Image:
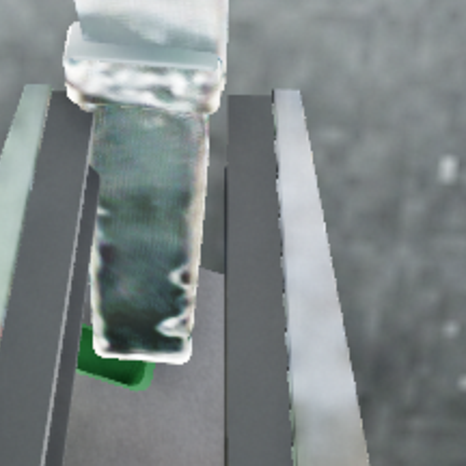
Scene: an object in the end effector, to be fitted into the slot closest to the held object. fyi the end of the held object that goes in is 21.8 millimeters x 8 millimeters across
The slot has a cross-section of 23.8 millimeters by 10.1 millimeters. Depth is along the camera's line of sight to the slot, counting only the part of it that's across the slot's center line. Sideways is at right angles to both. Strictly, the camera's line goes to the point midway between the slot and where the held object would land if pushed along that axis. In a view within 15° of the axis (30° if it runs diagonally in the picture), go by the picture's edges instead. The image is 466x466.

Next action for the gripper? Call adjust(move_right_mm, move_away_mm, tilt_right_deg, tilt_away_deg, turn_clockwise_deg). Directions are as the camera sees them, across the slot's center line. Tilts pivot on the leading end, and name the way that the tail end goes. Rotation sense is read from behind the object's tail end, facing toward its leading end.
adjust(-8.7, -0.4, 13, 6, 6)

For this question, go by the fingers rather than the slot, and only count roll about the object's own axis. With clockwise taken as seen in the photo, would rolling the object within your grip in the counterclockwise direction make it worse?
No
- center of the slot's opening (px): (96, 353)
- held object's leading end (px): (143, 347)
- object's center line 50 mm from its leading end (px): (143, 226)
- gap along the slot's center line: 12.2 mm
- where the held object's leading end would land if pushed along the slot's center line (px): (130, 370)
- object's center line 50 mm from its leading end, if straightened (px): (208, 230)
